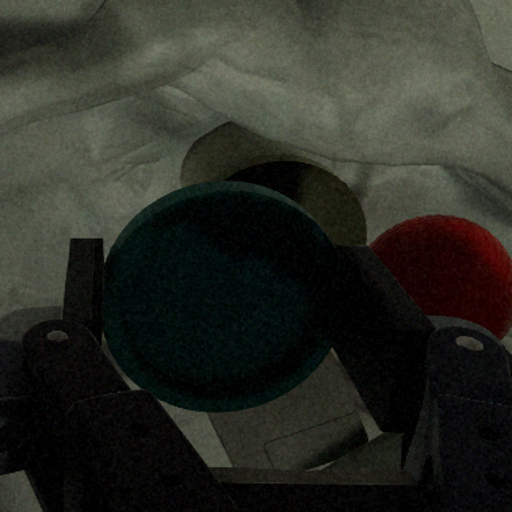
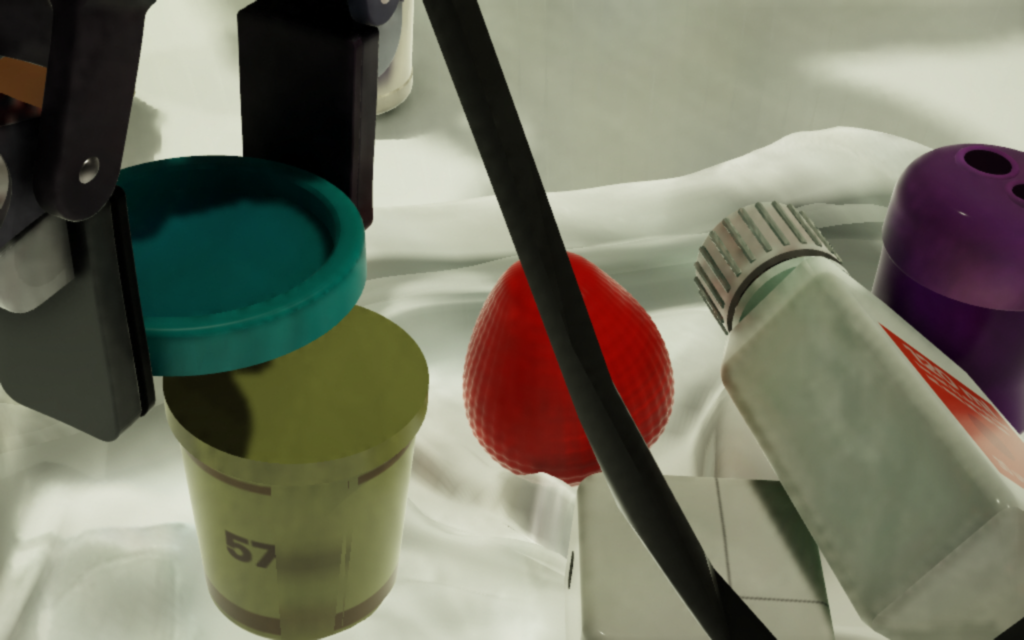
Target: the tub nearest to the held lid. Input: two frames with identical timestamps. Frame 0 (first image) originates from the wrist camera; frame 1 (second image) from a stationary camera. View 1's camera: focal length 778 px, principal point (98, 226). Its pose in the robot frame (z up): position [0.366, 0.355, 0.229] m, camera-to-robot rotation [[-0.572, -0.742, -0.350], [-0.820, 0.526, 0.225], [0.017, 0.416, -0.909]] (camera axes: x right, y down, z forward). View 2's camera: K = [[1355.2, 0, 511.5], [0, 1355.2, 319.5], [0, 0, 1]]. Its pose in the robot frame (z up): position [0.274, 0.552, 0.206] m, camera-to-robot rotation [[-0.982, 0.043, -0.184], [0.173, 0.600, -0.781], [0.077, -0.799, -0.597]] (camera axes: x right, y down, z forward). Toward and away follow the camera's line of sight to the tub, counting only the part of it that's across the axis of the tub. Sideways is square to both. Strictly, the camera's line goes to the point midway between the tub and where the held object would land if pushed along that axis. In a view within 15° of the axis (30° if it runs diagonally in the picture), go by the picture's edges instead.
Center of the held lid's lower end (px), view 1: (218, 293)
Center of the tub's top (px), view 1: (275, 247)
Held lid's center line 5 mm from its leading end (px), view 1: (222, 304)
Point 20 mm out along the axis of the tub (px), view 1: (294, 285)
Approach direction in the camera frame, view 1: [-0.02, -0.42, 0.91]
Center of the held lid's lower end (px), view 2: (200, 276)
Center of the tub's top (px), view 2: (297, 373)
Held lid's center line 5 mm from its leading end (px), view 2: (196, 248)
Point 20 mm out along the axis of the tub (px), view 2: (295, 280)
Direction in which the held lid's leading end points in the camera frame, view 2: [-0.01, 0.82, 0.58]
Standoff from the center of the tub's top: 0.0309 m
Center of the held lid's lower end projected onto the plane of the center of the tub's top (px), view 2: (211, 428)
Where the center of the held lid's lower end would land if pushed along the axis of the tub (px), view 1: (198, 232)

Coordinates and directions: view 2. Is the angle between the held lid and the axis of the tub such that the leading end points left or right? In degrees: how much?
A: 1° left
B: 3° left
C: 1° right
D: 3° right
D

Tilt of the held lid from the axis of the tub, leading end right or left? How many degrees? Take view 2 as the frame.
3° right

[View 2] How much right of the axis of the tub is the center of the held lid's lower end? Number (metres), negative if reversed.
-0.0148

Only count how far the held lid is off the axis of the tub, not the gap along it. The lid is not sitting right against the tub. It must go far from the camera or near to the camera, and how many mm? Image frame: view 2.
Far from the camera, by 13.4 mm.

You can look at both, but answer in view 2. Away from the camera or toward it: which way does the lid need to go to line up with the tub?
away

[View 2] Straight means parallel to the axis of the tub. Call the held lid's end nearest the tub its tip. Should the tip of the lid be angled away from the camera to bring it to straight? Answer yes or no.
yes

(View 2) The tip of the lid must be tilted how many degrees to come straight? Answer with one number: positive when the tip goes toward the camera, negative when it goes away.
-2°

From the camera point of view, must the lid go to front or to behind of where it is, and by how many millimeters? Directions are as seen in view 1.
To behind, 12.0 mm

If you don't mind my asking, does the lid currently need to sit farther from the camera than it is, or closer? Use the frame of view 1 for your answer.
farther

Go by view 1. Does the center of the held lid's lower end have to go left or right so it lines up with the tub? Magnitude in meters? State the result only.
0.0160 m right

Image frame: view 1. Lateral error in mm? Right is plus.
-16.0 mm
